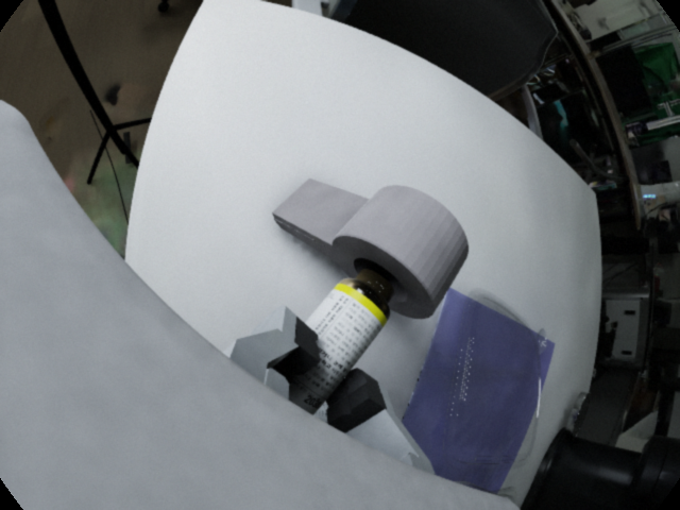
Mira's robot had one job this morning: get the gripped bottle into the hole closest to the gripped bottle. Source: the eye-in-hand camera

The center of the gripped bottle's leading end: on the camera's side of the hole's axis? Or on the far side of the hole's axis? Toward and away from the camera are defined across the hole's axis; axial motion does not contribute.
camera's side
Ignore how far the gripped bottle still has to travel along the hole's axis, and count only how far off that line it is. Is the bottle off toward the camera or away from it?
toward
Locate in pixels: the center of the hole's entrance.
(379, 280)
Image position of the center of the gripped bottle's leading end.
(377, 282)
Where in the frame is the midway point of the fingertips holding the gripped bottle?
(321, 358)
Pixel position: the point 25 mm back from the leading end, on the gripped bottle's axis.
(338, 333)
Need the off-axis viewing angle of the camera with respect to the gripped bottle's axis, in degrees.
70
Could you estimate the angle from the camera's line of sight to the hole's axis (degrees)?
69
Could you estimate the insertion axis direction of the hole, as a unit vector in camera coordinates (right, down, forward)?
[0.62, -0.71, 0.34]
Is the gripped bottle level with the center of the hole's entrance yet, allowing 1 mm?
no
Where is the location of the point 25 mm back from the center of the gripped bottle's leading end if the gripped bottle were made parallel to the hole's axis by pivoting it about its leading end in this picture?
(337, 332)
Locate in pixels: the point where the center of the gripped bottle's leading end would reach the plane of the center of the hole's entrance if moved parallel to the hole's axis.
(382, 277)
